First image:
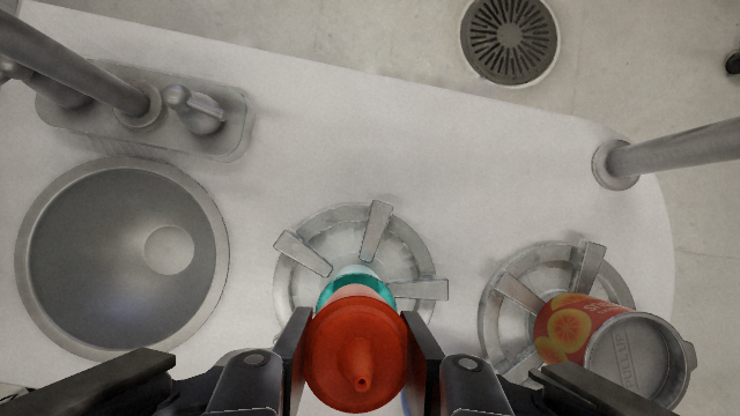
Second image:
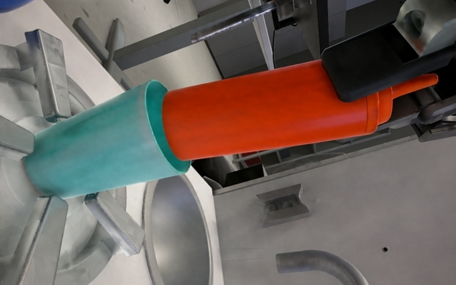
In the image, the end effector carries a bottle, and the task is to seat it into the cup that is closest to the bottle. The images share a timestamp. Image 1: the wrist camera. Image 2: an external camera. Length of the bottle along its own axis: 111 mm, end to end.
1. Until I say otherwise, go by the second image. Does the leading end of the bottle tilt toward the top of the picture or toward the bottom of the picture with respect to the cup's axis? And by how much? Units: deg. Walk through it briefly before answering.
Leading end at (178, 125)
50 mm back along its center line: (281, 107)
If it were straight, that would be at (277, 93)
The difference has a component of 14.4 px toward the bottom of the picture
At about 2.22 px/mm, that's 14.4 / 2.22 = 6.5 mm
Its tail end leans asin(6.5 / 50) = 7° that way, so its leading end points toward the top of the picture
=> 7 degrees up
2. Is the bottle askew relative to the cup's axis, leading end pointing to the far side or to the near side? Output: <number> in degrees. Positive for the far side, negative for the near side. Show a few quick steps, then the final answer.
If it were straight, the bottle would be seen about 72° from end-on
It's seen about 67° from end-on
Its tail end leans 72 - 67 = 5° to the near side, so its leading end points to the far side
=> 5
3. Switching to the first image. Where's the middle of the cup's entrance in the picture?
(356, 313)
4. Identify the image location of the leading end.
(355, 314)
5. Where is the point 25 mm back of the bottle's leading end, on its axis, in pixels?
(355, 322)
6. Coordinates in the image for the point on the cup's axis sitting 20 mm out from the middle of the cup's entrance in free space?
(356, 325)
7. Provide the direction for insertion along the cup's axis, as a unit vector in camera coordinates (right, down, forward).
[-0.05, 0.03, 1.00]
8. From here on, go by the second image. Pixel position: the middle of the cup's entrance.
(171, 126)
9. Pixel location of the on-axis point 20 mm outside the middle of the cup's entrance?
(209, 114)
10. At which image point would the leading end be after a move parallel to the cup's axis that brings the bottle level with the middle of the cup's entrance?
(171, 128)
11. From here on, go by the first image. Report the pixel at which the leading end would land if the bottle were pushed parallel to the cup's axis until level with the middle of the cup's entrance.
(355, 313)
